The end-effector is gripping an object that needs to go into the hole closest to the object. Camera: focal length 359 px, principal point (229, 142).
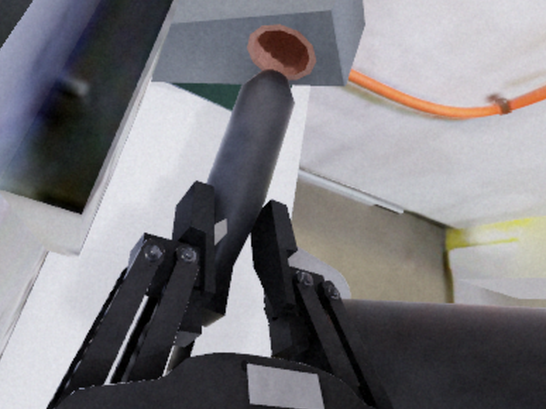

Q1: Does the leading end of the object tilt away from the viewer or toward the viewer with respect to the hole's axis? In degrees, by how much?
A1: 4° toward

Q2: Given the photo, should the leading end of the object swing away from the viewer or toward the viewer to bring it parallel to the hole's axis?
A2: away

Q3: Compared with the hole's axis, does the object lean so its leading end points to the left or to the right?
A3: left

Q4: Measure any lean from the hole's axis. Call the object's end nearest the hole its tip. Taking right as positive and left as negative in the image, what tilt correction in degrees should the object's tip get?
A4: 5°

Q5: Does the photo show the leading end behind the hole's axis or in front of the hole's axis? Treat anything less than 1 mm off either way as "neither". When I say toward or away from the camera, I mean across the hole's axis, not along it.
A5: behind

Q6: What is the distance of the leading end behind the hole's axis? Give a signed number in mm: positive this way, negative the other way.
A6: +8.9
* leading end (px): (272, 80)
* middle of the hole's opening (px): (280, 54)
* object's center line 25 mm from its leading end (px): (256, 128)
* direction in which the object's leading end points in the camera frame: [0.31, -0.85, 0.42]

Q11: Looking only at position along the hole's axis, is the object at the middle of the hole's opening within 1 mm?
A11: no
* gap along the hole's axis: 6.9 mm
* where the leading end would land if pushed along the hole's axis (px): (277, 69)
